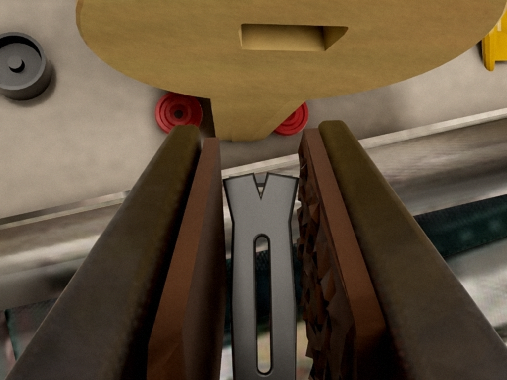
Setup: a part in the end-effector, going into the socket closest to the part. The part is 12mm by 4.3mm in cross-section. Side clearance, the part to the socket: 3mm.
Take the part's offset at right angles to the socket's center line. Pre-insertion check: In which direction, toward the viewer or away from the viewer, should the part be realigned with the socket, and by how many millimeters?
Away from the viewer, 3 mm
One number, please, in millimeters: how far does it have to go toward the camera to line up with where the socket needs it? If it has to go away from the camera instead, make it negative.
-3 mm
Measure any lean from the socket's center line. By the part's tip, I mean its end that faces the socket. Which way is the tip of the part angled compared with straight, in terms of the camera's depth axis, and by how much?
Away from the camera, 3°
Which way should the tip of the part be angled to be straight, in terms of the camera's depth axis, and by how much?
Toward the camera, 3°
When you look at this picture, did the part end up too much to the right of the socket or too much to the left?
left
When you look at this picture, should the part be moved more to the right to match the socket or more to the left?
right
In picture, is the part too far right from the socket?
No
